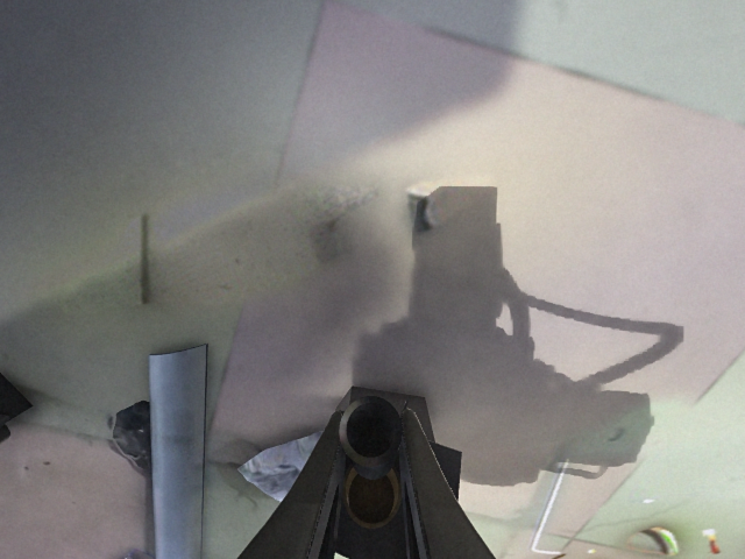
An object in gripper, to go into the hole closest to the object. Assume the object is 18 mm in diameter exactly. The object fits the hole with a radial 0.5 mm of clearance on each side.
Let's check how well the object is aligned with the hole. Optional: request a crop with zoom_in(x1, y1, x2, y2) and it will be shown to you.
zoom_in(290, 339, 510, 559)
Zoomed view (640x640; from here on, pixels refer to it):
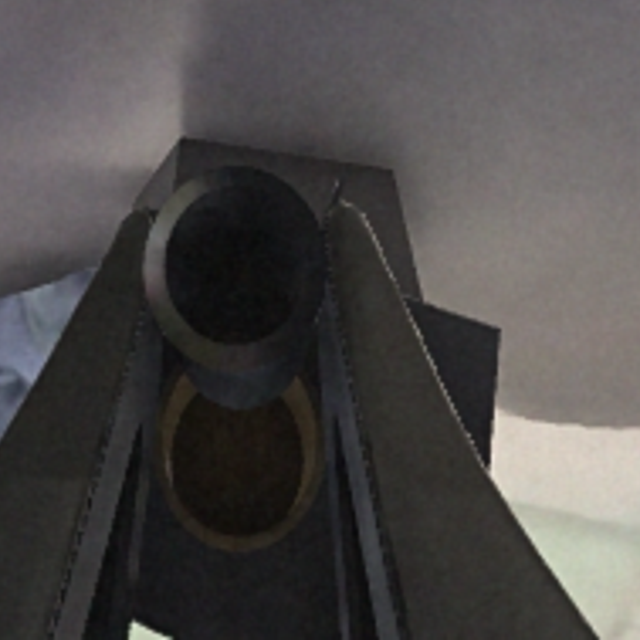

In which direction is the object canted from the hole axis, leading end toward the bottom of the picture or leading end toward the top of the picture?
up

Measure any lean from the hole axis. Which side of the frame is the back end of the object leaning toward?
Left

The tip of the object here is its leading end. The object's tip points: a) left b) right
b

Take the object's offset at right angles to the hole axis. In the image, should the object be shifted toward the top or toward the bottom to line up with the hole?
Toward the bottom

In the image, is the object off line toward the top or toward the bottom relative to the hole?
Toward the top
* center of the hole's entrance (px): (239, 433)
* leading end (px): (241, 324)
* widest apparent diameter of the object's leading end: 160 px
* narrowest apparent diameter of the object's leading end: 136 px
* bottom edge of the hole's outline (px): (239, 536)
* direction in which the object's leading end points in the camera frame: [0.02, 0.65, 0.76]
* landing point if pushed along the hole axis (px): (241, 327)
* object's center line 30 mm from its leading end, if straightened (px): (246, 255)
